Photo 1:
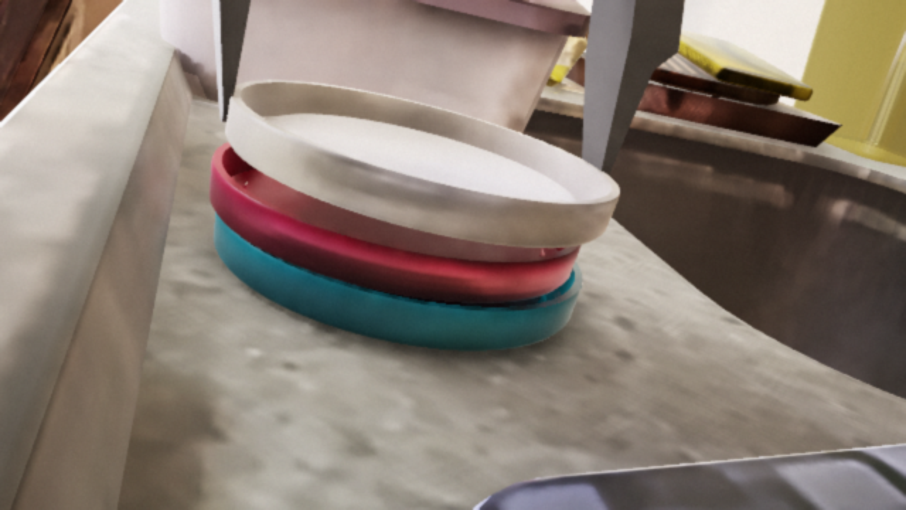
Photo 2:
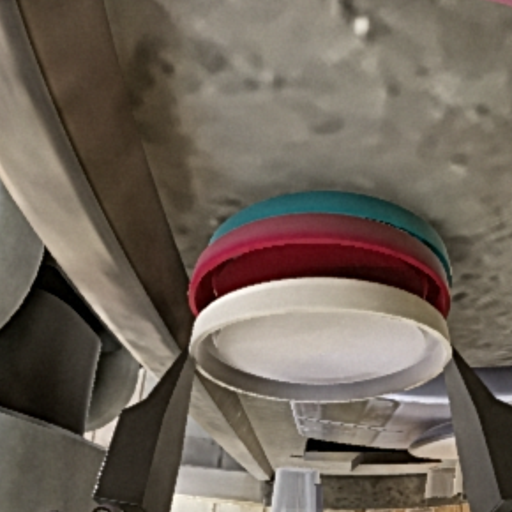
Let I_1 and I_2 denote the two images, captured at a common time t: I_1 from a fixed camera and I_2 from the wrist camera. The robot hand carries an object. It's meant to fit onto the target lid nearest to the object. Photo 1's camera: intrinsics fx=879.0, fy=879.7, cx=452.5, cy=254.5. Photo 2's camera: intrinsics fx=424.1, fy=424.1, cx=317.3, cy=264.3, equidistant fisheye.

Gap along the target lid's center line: 5.4 mm
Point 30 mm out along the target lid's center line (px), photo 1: [433, 52]
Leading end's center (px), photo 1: [419, 176]
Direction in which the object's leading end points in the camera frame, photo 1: [-0.25, 0.92, 0.30]
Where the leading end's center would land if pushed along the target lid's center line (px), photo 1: [413, 200]
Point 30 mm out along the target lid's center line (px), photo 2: [316, 411]
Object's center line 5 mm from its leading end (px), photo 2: [320, 357]
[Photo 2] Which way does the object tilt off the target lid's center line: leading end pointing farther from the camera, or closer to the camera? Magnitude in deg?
Farther, 0.6°
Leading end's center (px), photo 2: [320, 342]
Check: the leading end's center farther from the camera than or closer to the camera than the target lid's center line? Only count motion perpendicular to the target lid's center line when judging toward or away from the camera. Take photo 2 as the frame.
Farther
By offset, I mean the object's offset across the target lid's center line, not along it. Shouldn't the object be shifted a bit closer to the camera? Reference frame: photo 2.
Yes
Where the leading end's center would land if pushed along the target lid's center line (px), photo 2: [321, 327]
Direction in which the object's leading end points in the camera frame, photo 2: [0.00, -0.83, 0.56]
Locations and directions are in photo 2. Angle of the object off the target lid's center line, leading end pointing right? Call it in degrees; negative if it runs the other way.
-1.5
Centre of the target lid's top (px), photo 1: [402, 188]
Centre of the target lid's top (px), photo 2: [319, 317]
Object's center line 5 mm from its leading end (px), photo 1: [425, 153]
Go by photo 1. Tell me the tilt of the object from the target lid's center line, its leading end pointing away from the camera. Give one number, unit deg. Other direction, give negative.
-1.0
